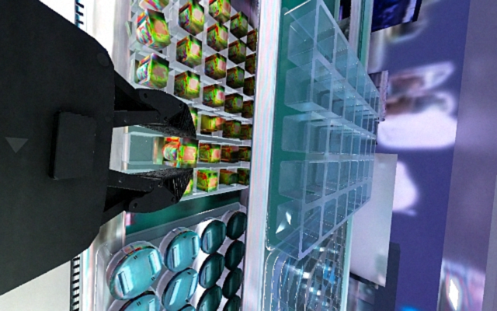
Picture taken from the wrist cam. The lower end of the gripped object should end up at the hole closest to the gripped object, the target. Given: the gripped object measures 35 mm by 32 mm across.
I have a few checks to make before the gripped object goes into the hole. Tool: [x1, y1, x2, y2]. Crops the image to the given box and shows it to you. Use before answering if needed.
[110, 90, 220, 200]
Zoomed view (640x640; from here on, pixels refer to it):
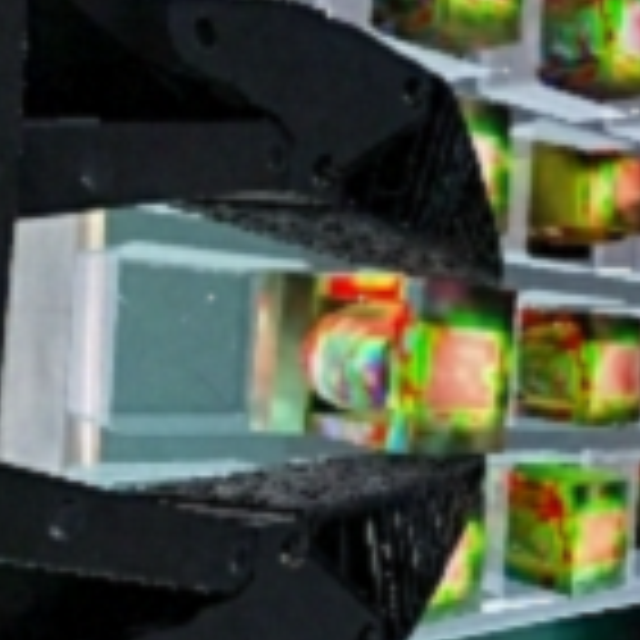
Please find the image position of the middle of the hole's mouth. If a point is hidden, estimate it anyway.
[220, 344]
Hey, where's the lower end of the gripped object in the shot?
[329, 354]
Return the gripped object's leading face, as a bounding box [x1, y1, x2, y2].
[250, 286, 401, 414]
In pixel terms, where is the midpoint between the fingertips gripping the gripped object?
[474, 369]
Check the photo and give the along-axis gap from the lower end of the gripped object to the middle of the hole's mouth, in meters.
0.019 m
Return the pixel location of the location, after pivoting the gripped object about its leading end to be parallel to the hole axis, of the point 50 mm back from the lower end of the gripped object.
[459, 368]
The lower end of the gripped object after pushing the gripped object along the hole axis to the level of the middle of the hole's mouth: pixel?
[290, 349]
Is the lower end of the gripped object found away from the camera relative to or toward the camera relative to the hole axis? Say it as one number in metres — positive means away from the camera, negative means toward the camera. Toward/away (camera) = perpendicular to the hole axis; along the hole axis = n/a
0.015
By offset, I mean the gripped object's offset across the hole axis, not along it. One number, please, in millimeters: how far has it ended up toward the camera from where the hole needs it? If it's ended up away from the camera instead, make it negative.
-15 mm
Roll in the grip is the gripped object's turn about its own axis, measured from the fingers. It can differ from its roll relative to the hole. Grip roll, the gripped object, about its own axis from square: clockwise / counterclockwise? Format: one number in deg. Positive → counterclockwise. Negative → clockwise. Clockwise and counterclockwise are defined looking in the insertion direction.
0
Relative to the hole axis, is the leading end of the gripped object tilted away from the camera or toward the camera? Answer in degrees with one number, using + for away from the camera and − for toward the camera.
0
